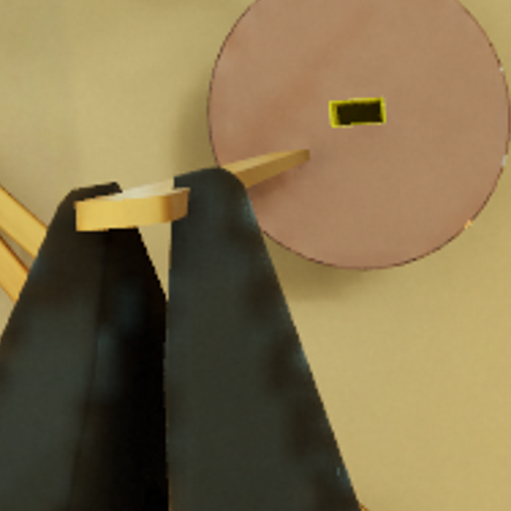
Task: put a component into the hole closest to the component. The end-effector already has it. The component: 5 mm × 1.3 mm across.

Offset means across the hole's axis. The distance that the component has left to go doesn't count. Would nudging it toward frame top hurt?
No
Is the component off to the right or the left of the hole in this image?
The left
